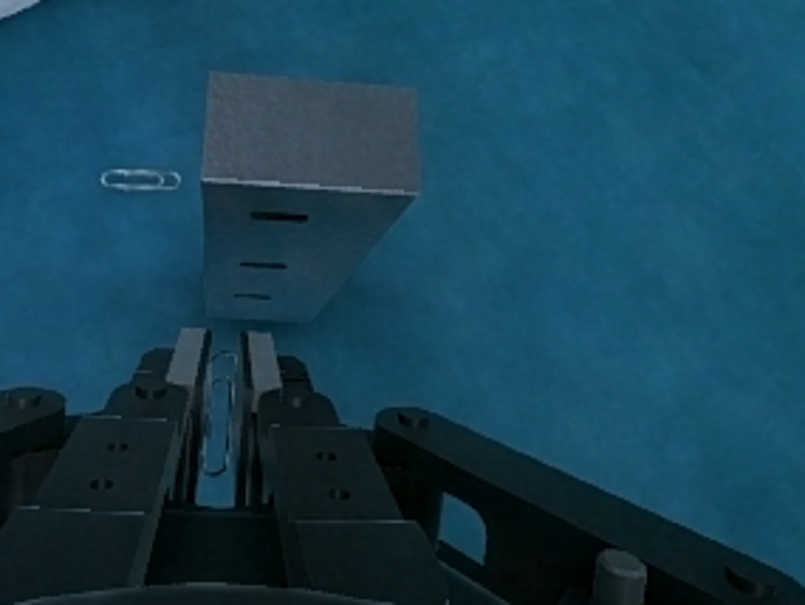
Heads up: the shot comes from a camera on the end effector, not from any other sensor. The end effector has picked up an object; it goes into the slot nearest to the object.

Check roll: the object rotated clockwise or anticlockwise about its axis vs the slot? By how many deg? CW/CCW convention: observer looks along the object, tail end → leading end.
Can't tell exactly from this view: somewhere between 23° clockwise and 19° anticlockwise. A closer look or another angle would help.
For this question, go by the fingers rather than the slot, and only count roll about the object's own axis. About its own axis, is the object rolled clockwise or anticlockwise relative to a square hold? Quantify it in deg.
Hard to tell from this view: somewhere between 31° clockwise and 10° anticlockwise. I'd look again from closer, or from another side.
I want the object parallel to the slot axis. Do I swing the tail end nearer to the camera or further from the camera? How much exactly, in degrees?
15° further
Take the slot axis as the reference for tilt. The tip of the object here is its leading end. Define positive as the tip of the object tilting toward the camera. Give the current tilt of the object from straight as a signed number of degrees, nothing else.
-15
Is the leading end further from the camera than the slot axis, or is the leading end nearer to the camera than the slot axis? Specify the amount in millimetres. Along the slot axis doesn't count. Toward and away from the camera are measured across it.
Can't tell exactly from this view: somewhere between 5.0 mm nearer and 8.0 mm further. A closer look or another angle would help.
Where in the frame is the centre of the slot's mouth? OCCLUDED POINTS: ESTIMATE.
(263,265)
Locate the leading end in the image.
(224,351)
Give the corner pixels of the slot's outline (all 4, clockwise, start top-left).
(239,261), (288,264), (286,269), (238,266)
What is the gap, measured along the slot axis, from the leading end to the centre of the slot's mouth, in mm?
20.7
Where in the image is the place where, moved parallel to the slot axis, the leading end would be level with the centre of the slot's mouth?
(229,263)
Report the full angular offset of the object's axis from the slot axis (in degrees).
15
